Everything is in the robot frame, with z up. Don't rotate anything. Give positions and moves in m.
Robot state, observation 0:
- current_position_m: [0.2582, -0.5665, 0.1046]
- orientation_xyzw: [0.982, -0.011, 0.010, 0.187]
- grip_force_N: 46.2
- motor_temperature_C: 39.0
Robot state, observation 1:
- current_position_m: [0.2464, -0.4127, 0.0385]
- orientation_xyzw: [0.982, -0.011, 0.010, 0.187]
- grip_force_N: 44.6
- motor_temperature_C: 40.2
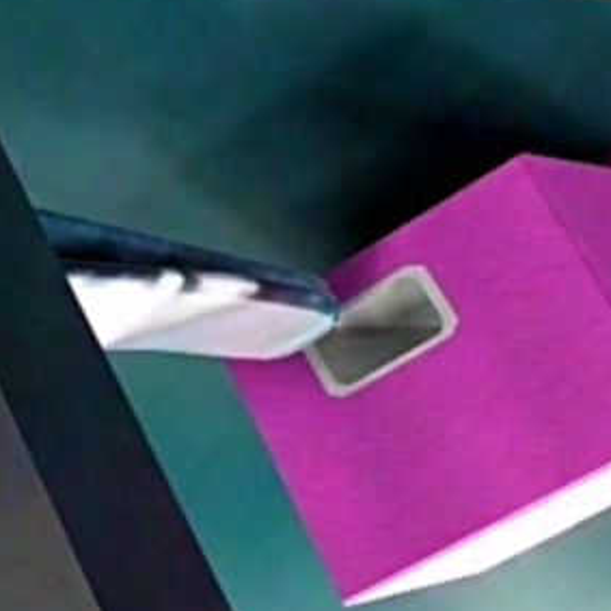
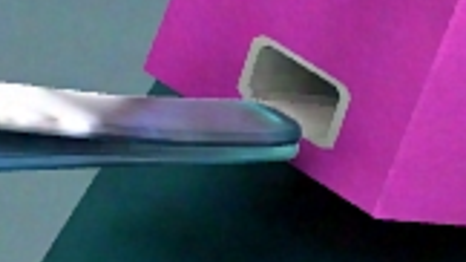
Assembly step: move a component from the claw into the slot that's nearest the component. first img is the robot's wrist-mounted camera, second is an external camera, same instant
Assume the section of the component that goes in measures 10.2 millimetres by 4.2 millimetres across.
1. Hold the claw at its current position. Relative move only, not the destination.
[0.0000, 0.0000, 0.0000]
